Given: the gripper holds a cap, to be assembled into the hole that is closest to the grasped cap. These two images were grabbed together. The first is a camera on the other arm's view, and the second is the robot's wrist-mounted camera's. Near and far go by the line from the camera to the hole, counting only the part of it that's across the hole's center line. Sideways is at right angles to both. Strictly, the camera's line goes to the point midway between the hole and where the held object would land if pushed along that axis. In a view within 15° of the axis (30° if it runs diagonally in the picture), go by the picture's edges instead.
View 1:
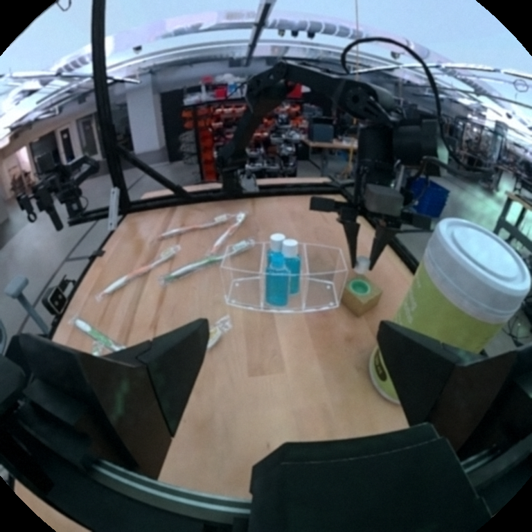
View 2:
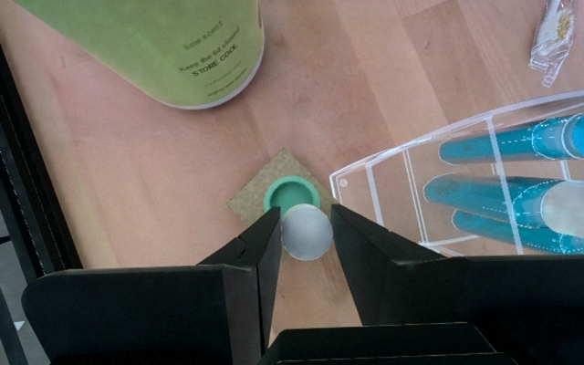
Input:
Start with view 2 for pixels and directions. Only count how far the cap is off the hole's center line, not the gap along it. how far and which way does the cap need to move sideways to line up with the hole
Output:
5 mm left

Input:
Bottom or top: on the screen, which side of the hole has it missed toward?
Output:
bottom
